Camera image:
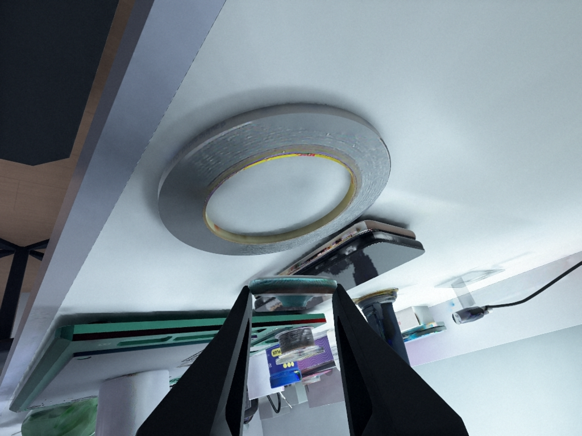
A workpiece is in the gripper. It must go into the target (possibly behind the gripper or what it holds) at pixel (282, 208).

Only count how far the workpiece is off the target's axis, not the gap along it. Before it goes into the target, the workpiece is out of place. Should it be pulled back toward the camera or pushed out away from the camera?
Pulled back

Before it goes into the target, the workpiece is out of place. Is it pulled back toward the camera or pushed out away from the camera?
Pushed out

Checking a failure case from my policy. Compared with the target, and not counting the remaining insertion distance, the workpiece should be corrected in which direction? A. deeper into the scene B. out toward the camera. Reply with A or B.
B

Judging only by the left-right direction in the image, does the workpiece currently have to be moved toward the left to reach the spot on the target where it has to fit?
No

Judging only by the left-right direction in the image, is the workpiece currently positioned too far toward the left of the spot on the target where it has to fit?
Yes

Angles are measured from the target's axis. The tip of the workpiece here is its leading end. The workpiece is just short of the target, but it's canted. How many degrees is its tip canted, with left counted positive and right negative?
-14°

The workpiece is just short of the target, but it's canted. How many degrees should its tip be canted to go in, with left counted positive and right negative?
+14°

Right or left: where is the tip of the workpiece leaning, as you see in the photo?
right

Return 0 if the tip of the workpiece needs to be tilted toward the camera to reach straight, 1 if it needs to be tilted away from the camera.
1

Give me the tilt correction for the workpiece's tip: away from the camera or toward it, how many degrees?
Away from the camera, 13°

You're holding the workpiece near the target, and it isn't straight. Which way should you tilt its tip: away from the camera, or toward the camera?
away
